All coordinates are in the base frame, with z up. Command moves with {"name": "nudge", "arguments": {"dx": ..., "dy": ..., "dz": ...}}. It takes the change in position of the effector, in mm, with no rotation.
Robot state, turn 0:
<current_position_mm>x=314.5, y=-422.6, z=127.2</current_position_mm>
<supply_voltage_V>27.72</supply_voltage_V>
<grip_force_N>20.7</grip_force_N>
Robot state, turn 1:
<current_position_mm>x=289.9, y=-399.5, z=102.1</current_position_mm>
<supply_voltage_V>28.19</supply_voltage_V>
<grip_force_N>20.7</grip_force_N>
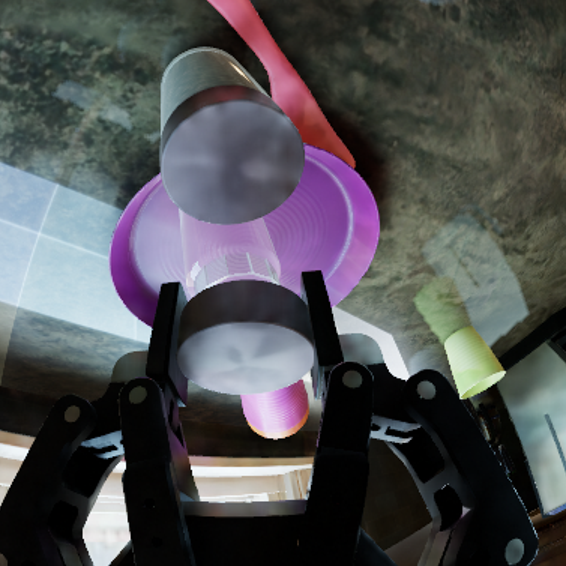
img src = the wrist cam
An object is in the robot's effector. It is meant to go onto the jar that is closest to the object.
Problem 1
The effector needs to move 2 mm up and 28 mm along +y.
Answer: {"name": "nudge", "arguments": {"dx": 0.0, "dy": 28.0, "dz": 2.0}}

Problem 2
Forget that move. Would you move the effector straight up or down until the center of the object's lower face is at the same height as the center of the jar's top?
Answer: {"name": "nudge", "arguments": {"dx": 0.0, "dy": 0.0, "dz": -24.9}}
